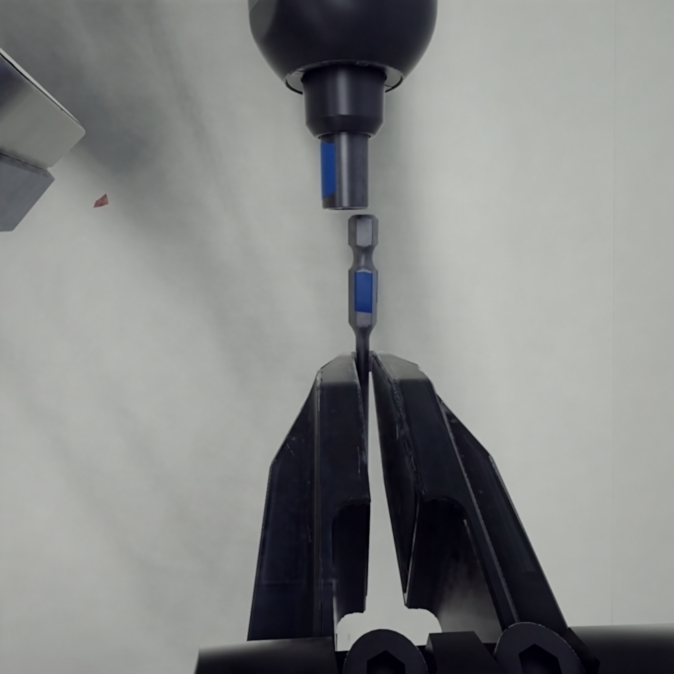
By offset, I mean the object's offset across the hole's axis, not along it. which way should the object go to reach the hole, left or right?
left
